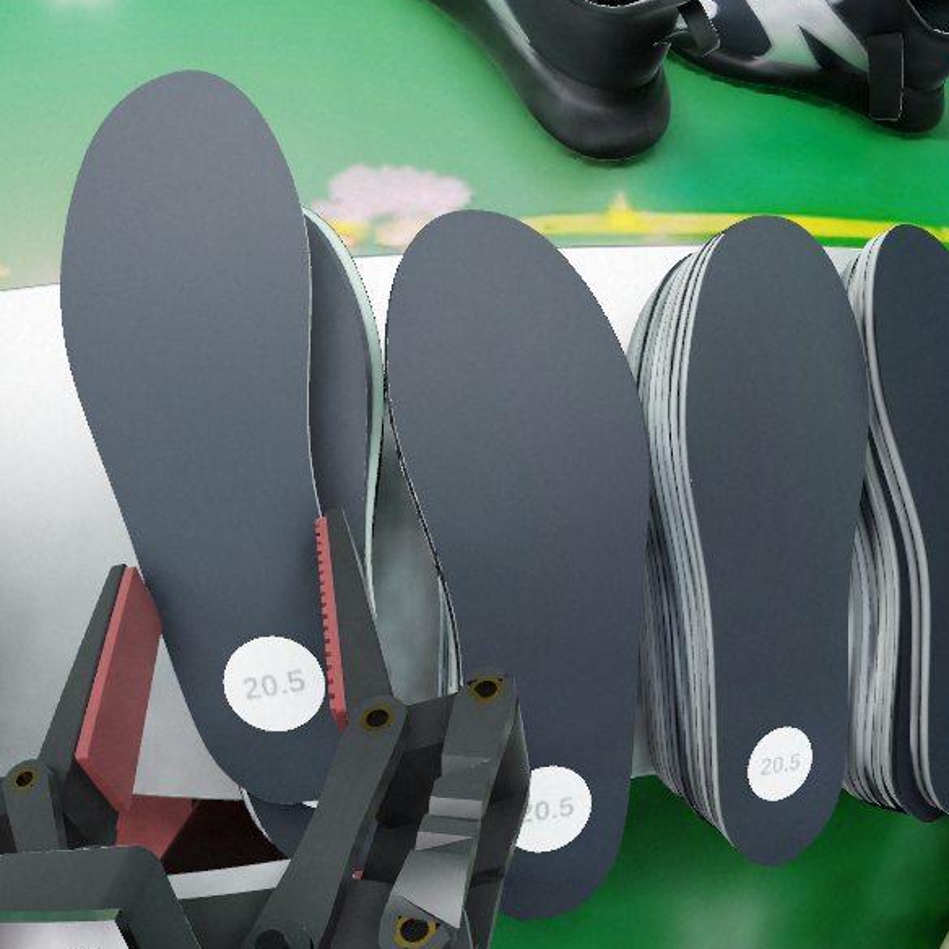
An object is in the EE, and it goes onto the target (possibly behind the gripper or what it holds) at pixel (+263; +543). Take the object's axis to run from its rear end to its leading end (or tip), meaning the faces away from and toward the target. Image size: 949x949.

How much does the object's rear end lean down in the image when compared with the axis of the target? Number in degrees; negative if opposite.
6

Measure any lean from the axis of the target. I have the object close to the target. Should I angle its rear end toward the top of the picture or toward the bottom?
Top

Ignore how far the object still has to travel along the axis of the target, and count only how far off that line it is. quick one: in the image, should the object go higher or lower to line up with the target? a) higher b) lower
b

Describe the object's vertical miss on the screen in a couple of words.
Too far up
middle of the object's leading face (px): (202, 439)
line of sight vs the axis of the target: 9°
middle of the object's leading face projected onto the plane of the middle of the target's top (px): (216, 444)
